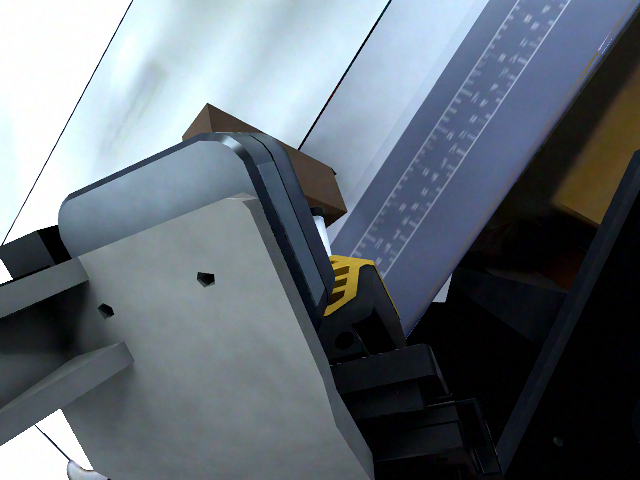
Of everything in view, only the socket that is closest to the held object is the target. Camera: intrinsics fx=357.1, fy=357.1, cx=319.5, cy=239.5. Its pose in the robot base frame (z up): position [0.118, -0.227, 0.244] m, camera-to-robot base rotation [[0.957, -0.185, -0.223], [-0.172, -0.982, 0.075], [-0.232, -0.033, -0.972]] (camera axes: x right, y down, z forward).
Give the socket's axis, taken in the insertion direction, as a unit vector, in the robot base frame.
[-0.20, 0.90, -0.38]
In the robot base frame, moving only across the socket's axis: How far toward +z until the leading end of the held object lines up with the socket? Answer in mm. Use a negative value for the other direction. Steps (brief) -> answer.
Move to the right ≈ -0.1 mm, along [0.97, 0.13, -0.21]
Move away from the viewer ≈ -4.5 mm, along [-0.14, -0.41, -0.90]
z: -0.1 × -0.21 + -4.5 × -0.9 = 4.1 mm
Answer: 4.1
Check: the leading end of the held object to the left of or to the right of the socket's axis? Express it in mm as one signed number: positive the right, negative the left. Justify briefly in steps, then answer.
Leading end at (315, 220), socket at (313, 213)
Gap along the axis ≈ 1.6 mm
Pushed straight in, it lands at (314, 217)
Its miss has a component of 0.2 px to the right
Scale that way ≈ 1.91 px/mm
Offset = 0.2 / 1.91 = 0.1 mm
Answer: 0.1
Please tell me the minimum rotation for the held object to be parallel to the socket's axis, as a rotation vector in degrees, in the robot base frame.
[2, 3, 6]
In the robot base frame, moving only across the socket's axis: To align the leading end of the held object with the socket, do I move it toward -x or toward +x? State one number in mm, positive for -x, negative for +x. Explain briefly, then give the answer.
Move to the right ≈ -0.1 mm, along [0.97, 0.13, -0.21]
Move away from the viewer ≈ -4.5 mm, along [-0.14, -0.41, -0.90]
x: -0.1 × 0.97 + -4.5 × -0.14 = 0.5 mm
Answer: -0.5
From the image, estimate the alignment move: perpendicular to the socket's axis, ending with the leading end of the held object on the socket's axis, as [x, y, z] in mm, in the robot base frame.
[0.5, 1.8, 4.0]
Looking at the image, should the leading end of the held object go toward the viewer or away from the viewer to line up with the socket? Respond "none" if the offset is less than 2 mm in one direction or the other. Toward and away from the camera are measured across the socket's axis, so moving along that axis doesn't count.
Toward
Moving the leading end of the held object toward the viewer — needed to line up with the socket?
Yes
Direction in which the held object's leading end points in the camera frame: [-0.15, -0.86, 0.49]
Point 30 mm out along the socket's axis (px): (329, 263)
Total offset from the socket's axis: 4.5 mm
